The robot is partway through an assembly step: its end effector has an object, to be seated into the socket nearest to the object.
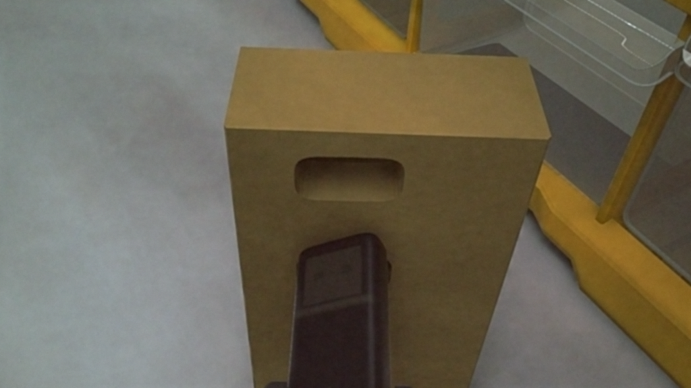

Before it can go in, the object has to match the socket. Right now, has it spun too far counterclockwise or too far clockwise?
counterclockwise
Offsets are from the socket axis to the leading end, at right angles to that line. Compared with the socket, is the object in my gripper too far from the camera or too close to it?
It's too close to the camera.
